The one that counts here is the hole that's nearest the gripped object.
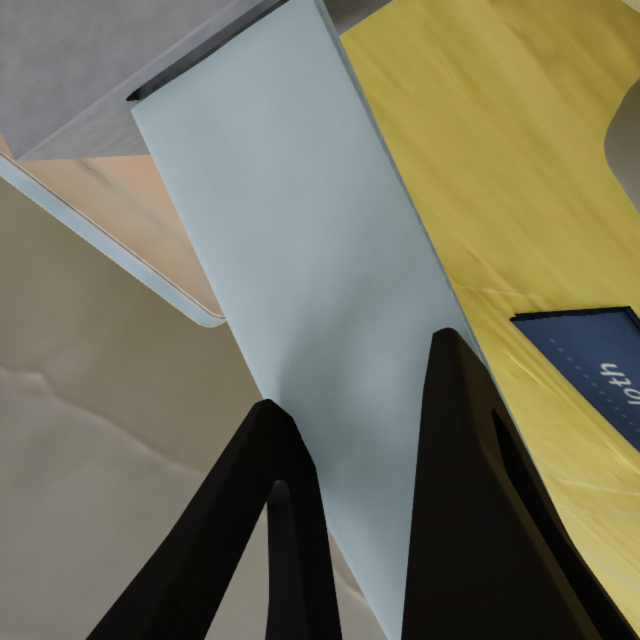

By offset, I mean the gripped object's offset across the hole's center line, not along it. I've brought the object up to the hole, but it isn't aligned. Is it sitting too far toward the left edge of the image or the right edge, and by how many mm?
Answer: The left edge, 1.6 mm
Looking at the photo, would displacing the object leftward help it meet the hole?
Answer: No
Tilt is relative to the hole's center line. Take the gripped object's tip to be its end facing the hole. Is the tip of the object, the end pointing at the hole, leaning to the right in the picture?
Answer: Yes
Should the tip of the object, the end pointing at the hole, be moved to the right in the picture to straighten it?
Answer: No
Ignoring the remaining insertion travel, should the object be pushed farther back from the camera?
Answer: No.
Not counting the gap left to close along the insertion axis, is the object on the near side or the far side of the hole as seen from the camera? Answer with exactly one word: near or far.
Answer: far
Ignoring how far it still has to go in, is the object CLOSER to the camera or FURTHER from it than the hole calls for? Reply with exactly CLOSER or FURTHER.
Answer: FURTHER
